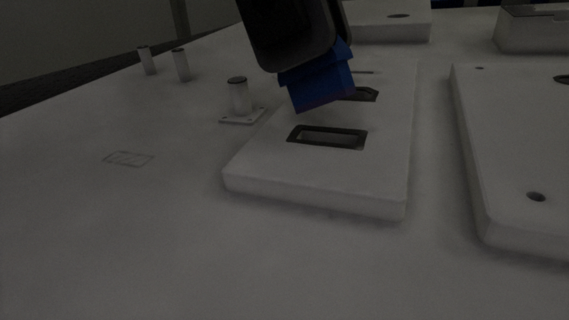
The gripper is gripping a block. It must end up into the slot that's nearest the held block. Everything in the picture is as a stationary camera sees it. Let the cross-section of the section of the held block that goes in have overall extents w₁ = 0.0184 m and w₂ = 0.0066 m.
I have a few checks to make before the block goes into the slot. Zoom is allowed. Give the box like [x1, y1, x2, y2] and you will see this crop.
[270, 40, 390, 160]
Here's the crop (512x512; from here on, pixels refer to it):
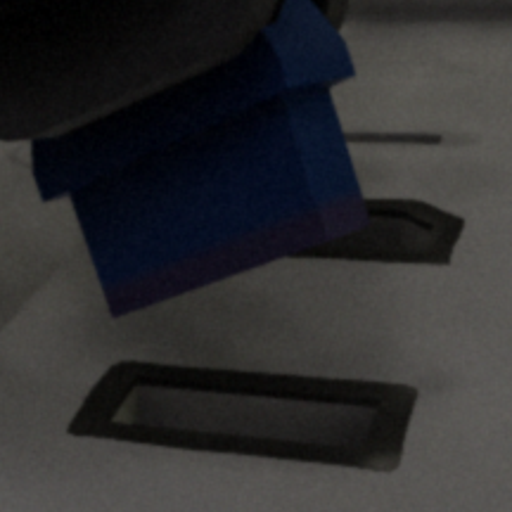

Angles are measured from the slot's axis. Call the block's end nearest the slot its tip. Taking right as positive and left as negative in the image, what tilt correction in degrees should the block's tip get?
-17°

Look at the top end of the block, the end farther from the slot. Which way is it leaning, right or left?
Left

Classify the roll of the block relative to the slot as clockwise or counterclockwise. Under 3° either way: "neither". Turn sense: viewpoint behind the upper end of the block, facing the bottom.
clockwise

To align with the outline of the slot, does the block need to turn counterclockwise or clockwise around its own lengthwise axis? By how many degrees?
13° counterclockwise

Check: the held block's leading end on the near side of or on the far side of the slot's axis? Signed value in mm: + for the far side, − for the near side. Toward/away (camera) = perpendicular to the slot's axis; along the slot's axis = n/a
0

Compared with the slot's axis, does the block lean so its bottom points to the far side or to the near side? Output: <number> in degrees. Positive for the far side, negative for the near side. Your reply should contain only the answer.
-23

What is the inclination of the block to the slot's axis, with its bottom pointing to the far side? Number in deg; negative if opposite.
-23
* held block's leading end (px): (236, 274)
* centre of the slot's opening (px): (240, 410)
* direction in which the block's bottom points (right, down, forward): [0.34, 0.93, 0.13]
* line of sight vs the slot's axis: 61°
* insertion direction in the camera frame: [0.10, 0.83, 0.55]

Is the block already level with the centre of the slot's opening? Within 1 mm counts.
no
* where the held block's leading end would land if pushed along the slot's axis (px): (239, 410)
